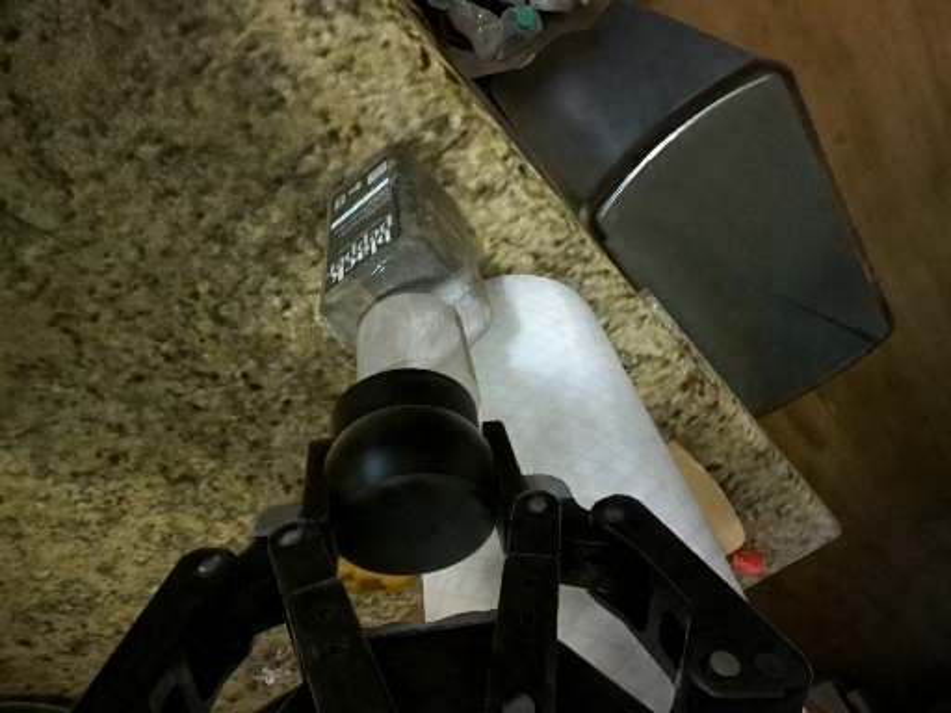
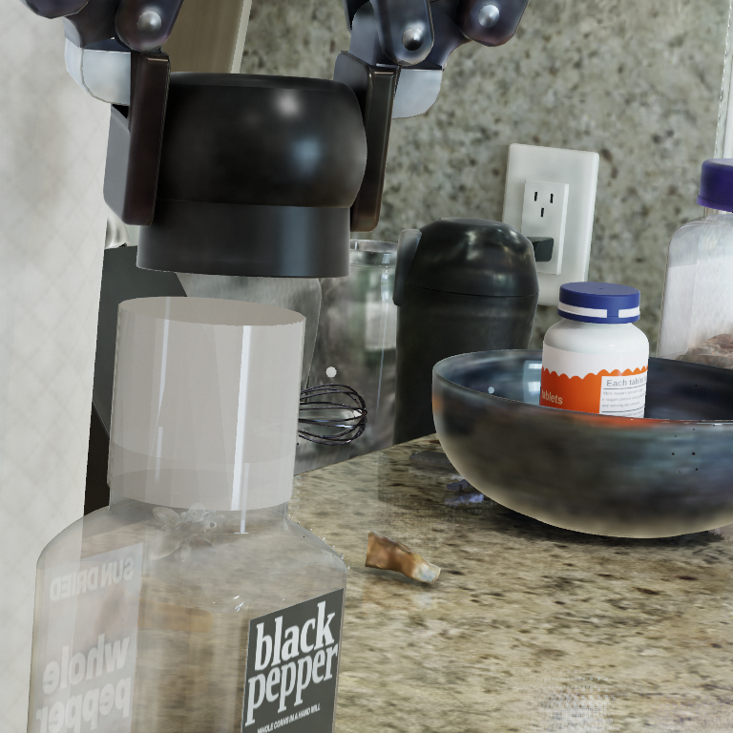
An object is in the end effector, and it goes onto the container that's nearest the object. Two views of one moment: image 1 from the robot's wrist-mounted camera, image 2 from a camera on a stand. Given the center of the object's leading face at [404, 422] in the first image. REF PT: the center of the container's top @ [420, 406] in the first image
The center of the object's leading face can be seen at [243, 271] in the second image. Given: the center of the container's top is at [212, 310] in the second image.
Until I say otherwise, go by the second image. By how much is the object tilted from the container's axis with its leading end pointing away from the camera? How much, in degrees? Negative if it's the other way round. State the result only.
-4
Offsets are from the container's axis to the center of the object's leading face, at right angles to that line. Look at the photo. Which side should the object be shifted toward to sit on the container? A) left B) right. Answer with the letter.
A
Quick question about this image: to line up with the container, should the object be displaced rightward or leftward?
It should be displaced leftward.
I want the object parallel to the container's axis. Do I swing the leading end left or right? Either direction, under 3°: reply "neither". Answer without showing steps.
neither
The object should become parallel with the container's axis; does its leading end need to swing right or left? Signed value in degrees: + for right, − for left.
-2
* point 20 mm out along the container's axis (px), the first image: [425, 448]
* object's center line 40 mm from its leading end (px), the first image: [414, 526]
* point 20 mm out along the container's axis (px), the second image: [219, 221]
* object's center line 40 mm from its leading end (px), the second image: [250, 91]
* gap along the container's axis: 9.3 mm
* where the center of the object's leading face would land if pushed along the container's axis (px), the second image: [240, 312]
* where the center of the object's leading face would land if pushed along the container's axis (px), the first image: [402, 403]
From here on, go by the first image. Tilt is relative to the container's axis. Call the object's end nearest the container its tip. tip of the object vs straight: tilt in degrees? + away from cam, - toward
-5°
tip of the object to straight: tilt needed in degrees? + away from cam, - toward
+5°
